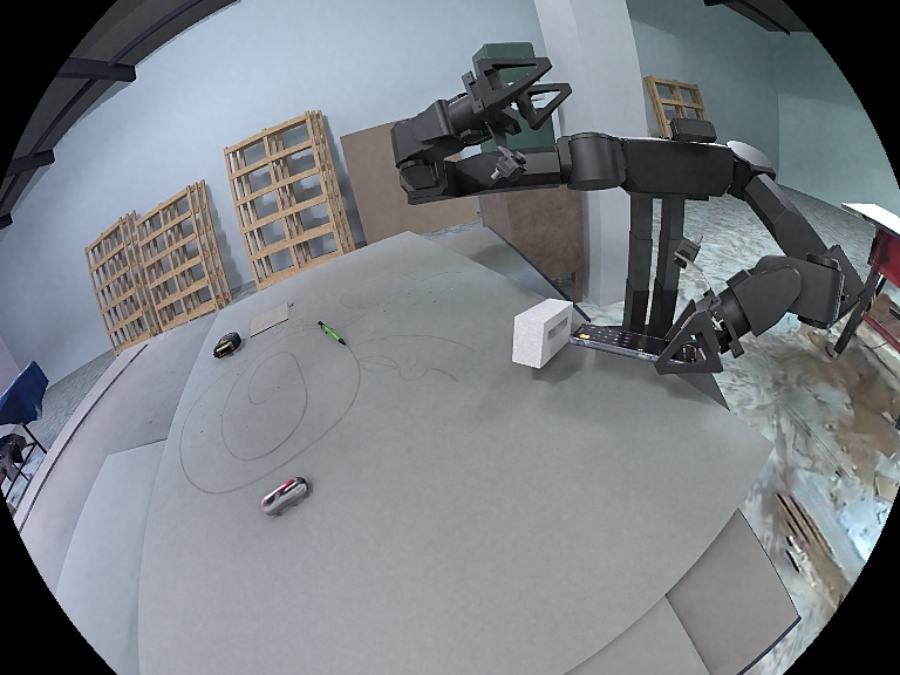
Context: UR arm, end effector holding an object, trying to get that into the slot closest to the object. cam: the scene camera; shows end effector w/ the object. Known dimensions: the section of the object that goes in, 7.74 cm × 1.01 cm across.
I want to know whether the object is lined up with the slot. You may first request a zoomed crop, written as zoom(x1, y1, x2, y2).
zoom(500, 230, 710, 440)
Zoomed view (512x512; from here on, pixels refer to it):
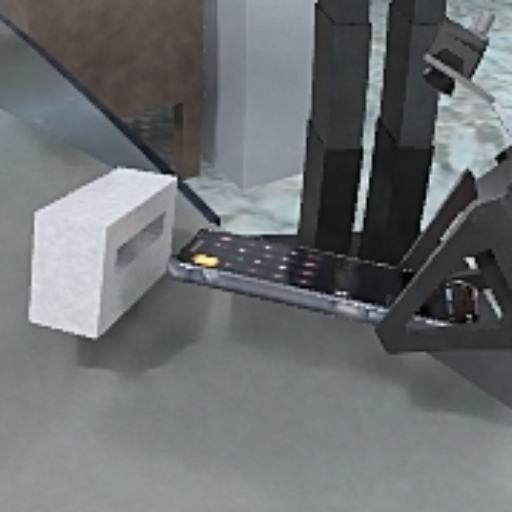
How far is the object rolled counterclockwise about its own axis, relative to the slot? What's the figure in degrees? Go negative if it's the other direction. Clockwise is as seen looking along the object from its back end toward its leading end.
-1
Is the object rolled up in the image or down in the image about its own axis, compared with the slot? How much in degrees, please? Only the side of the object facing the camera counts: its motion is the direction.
Up, 1 degree
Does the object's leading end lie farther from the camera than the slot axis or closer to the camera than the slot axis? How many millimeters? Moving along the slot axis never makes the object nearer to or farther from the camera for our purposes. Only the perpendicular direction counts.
Hard to tell from this view: somewhere between 1.0 mm closer and 23.0 mm farther. A closer look or another angle would help.
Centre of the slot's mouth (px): (141,241)
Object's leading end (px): (183,249)
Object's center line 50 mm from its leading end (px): (271,268)
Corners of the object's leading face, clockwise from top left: (166,257), (200,227), (198,243), (163,275)
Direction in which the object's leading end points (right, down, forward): [-0.79, -0.20, 0.57]
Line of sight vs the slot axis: 73 degrees
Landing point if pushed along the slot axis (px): (144,241)
